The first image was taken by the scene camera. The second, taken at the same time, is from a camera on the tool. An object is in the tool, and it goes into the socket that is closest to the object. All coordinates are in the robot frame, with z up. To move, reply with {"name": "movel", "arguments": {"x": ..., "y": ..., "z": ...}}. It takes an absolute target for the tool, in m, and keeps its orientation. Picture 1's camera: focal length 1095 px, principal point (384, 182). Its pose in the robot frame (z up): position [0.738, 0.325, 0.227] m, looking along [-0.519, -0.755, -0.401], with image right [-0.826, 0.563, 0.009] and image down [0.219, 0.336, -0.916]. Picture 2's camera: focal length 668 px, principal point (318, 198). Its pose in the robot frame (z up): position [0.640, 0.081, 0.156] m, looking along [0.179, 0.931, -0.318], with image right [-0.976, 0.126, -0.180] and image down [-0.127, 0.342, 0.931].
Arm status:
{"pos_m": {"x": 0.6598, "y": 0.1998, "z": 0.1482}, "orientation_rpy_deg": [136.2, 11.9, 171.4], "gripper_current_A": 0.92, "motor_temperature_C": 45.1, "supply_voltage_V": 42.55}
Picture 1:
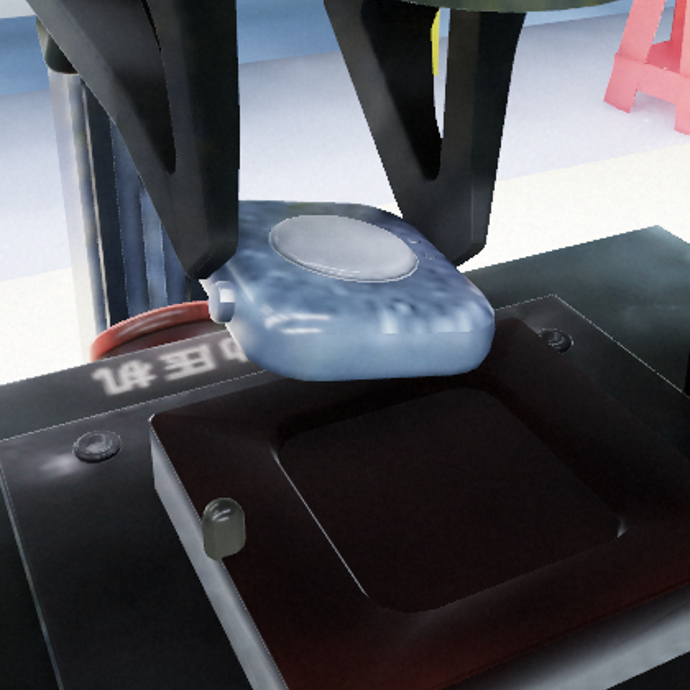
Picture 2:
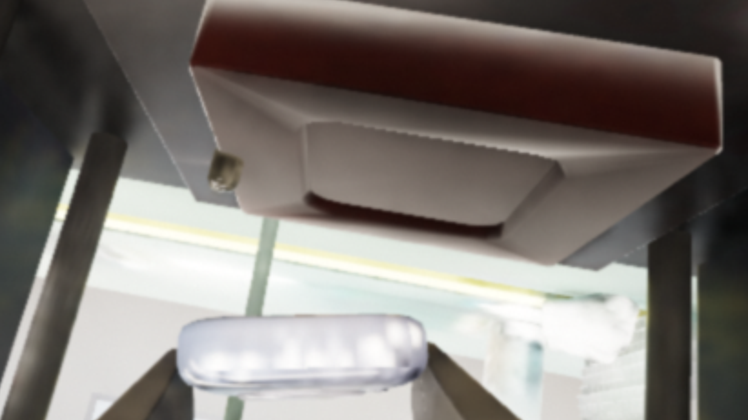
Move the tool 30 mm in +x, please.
{"name": "movel", "arguments": {"x": 0.6898, "y": 0.1998, "z": 0.1482}}

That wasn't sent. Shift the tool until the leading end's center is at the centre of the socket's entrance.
{"name": "movel", "arguments": {"x": 0.6438, "y": 0.2088, "z": 0.1159}}
